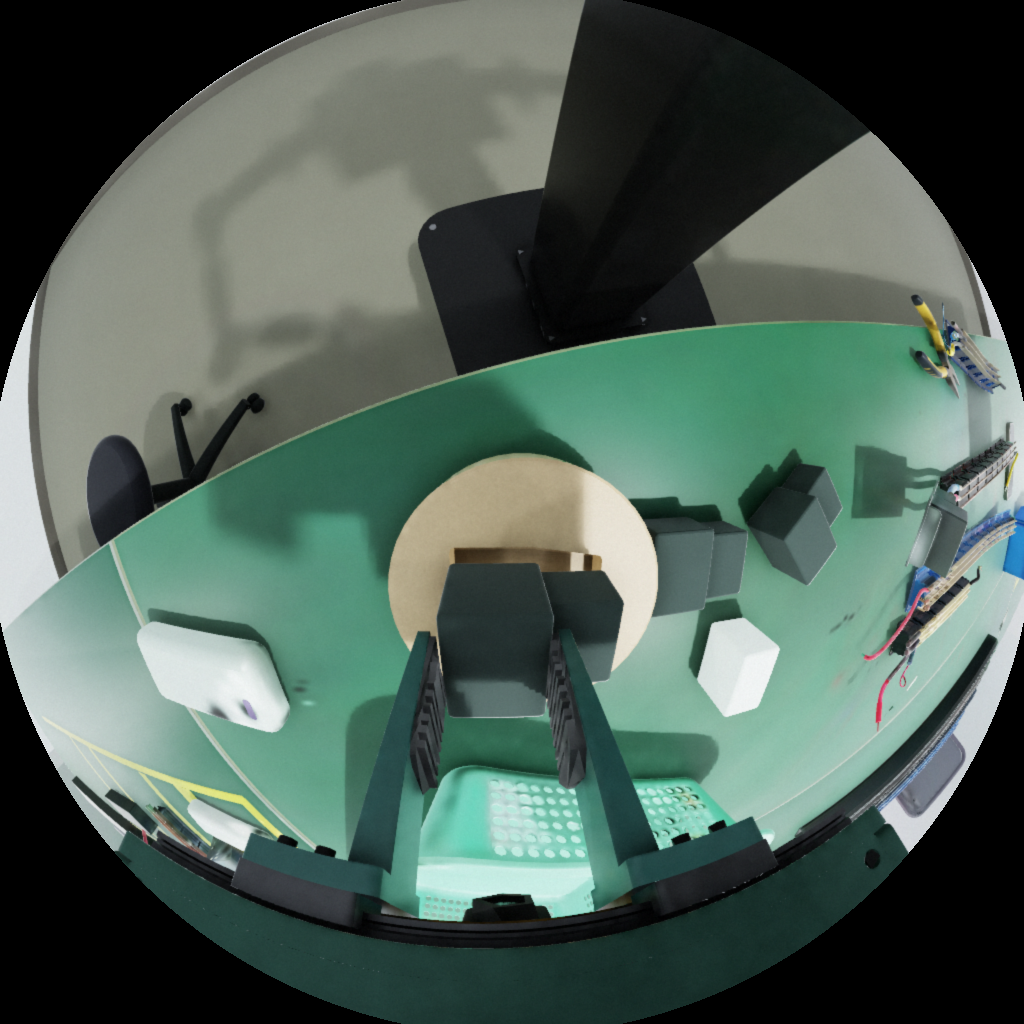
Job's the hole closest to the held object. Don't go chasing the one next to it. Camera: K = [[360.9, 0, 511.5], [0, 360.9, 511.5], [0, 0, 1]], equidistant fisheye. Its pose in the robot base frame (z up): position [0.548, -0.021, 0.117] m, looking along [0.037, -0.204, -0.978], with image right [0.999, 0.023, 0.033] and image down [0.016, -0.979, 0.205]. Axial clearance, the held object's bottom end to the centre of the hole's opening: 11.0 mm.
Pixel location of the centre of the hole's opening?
(526, 600)
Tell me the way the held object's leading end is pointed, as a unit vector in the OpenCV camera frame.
[-0.05, -0.28, 0.96]
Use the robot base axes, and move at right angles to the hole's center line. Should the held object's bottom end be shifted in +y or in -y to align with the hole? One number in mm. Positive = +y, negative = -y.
0
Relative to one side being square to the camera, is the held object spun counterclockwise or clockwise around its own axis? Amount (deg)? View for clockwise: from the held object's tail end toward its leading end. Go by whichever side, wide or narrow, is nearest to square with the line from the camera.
Clockwise, 9.8 deg
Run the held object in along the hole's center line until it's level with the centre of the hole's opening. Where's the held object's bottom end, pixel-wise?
(525, 600)
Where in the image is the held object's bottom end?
(527, 611)
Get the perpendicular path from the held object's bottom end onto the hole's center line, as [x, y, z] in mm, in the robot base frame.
[0.4, -0.1, 0.0]
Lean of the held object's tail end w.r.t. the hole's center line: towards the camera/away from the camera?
Away
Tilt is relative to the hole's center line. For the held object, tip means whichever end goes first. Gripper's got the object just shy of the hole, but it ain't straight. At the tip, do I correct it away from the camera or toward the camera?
Away
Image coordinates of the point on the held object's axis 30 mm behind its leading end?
(535, 657)
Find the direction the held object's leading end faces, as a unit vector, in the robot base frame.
[-0.02, 0.08, -1.00]
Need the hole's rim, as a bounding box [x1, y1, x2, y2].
[449, 547, 601, 648]
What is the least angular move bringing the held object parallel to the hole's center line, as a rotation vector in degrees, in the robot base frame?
[-5, -1, 0]
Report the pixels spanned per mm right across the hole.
2.3
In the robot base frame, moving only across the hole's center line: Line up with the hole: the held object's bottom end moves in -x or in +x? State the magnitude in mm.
0 mm
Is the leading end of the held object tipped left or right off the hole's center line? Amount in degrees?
Left, 0.4 deg
